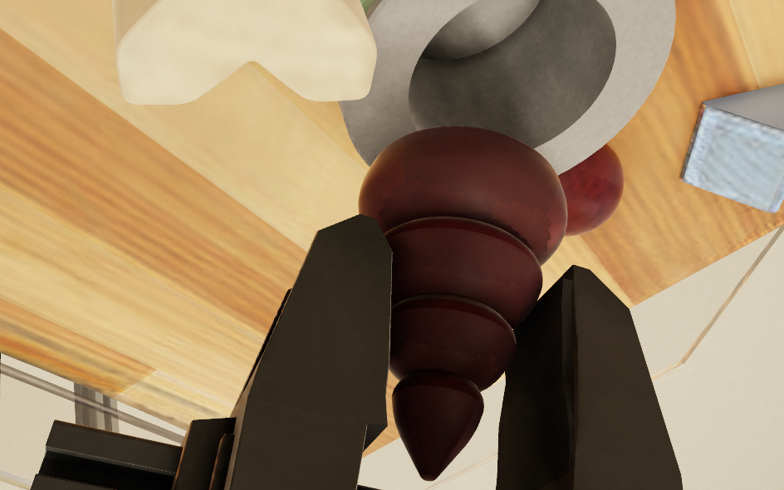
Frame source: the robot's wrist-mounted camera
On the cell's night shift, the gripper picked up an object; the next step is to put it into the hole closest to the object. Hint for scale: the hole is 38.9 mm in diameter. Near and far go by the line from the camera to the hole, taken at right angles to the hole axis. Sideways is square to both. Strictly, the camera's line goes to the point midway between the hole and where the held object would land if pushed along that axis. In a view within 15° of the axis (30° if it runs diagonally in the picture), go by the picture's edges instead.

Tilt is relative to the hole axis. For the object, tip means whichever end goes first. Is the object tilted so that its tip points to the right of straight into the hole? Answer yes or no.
yes
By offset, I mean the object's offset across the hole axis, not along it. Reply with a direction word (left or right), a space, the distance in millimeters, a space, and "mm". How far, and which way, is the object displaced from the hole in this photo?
left 15 mm
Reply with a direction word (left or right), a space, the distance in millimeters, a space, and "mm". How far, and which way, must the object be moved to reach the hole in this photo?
right 15 mm
